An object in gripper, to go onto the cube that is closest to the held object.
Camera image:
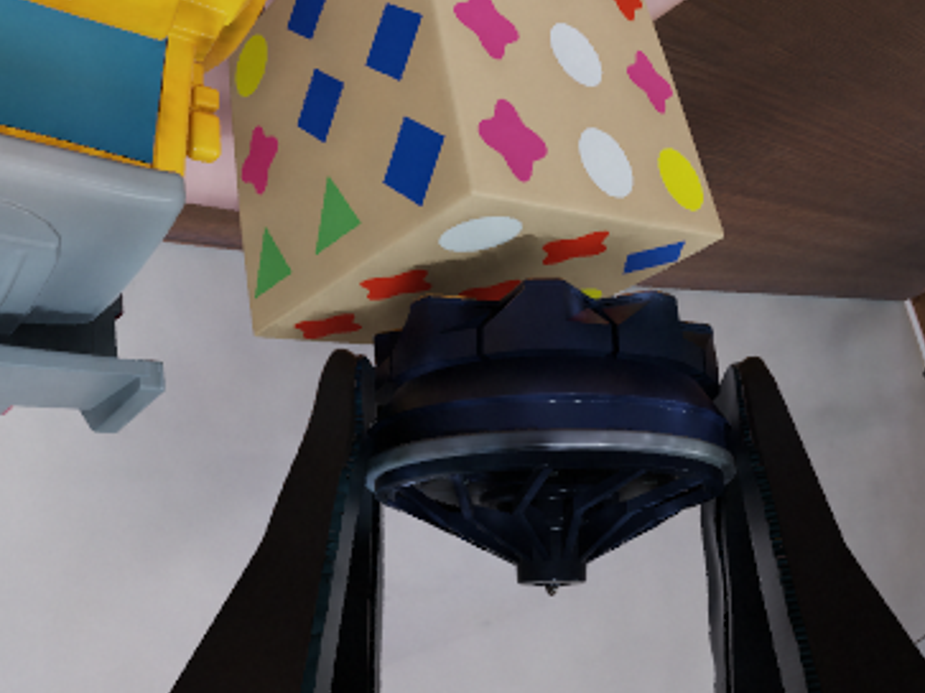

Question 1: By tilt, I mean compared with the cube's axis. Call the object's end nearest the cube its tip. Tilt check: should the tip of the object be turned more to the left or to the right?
left
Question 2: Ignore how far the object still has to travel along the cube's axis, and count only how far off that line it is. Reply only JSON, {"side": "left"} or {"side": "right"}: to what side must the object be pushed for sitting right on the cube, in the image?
{"side": "left"}
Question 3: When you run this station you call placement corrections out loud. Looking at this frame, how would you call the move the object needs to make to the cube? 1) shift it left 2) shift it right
1
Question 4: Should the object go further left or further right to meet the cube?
left
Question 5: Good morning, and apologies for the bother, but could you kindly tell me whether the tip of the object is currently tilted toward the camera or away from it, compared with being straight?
Away
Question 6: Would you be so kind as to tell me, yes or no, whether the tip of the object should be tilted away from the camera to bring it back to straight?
No
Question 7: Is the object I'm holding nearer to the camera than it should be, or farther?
It's nearer than it should be.
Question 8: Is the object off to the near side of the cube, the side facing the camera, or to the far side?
near
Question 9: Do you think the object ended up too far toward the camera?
Yes
